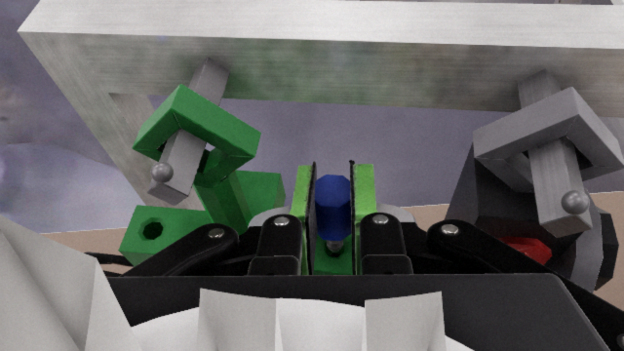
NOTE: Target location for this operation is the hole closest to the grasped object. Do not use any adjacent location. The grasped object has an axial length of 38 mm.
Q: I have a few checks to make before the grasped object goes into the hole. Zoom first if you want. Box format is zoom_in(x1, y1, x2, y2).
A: zoom_in(280, 180, 380, 280)
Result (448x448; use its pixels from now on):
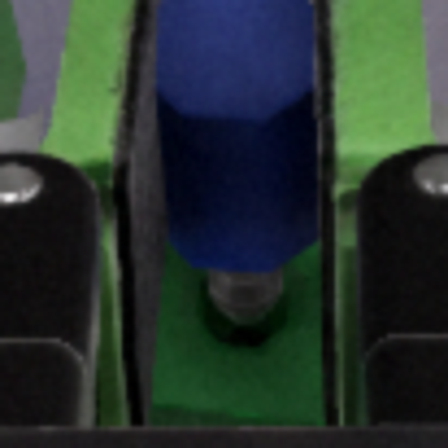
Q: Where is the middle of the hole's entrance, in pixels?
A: (242, 296)
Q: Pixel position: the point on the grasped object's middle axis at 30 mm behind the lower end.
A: (236, 105)
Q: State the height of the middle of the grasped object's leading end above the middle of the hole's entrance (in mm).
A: 3.0 mm
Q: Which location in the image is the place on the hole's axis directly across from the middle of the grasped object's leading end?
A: (241, 282)
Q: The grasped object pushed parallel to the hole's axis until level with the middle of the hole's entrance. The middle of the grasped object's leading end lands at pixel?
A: (247, 323)
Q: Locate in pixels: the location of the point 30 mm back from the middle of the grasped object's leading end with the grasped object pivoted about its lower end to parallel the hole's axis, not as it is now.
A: (234, 152)
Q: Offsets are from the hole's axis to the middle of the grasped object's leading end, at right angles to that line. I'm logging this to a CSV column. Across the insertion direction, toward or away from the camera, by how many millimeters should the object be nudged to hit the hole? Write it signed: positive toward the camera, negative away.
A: -2.8
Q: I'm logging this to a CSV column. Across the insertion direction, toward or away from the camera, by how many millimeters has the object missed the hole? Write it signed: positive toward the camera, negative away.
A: 2.8
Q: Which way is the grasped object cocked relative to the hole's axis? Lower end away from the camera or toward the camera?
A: toward
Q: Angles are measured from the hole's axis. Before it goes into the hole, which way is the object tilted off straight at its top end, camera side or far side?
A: Far side
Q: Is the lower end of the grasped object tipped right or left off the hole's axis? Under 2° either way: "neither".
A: neither
